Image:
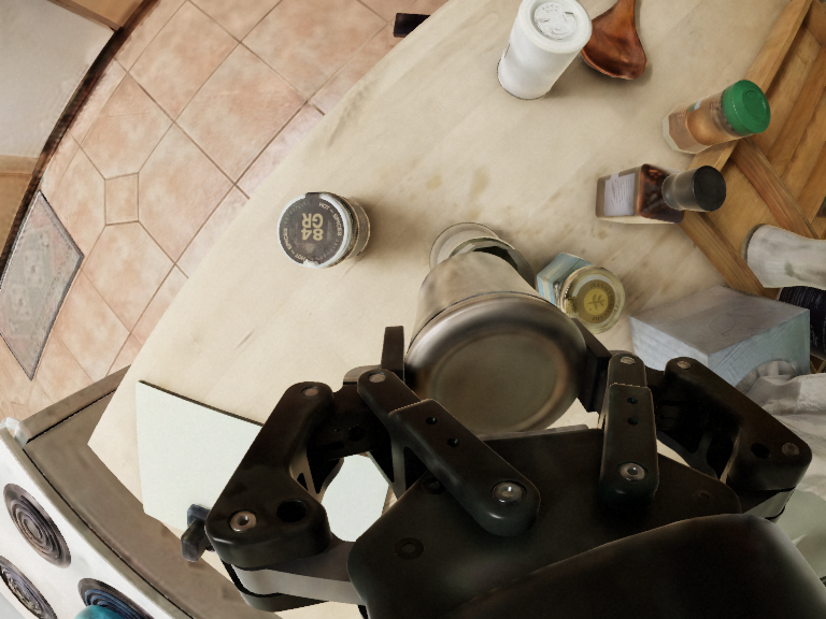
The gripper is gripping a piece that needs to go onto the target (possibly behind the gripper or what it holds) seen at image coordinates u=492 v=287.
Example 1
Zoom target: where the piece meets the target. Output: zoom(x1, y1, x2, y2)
zoom(390, 200, 620, 430)
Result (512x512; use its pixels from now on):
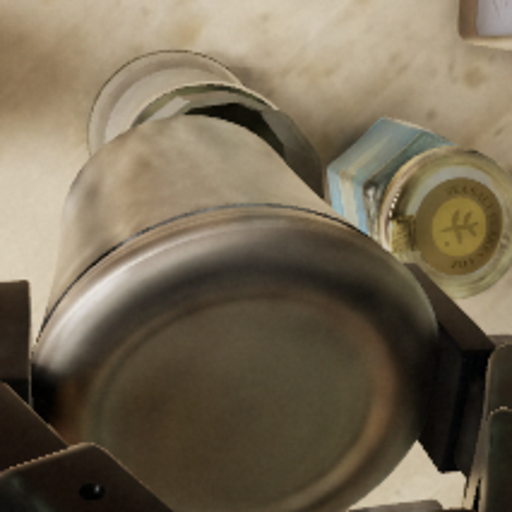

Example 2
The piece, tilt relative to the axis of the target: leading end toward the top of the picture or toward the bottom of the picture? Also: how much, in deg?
18° up

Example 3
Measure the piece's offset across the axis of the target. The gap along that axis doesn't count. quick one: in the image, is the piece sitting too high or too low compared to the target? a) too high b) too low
b

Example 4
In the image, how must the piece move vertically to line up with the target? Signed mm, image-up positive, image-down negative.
+4.7 mm

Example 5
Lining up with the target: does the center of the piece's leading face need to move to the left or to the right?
Right

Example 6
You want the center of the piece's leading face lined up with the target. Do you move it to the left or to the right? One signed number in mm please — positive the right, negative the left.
10.8

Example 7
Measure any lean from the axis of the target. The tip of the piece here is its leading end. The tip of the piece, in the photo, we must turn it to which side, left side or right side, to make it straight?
right

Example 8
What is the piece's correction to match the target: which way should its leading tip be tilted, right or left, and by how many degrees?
Right, 5 degrees

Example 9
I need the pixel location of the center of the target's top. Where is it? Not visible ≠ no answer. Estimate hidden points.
(228, 195)

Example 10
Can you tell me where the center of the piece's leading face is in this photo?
(180, 224)

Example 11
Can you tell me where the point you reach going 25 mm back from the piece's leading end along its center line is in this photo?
(202, 290)

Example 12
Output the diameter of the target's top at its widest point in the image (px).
199

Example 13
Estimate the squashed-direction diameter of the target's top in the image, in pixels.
193

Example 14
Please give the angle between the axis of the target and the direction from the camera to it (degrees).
11

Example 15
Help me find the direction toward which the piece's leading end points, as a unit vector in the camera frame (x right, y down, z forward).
[-0.04, -0.49, 0.87]

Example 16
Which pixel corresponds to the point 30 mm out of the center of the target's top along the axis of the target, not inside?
(248, 217)

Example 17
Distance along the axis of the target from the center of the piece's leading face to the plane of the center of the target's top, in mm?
Can't tell exactly when looking along the axis: roughly 0 to 15 mm. A look from the side would settle it.

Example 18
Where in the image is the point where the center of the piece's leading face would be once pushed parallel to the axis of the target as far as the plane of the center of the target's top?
(176, 216)

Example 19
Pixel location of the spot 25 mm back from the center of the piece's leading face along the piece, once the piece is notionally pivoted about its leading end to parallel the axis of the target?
(191, 248)
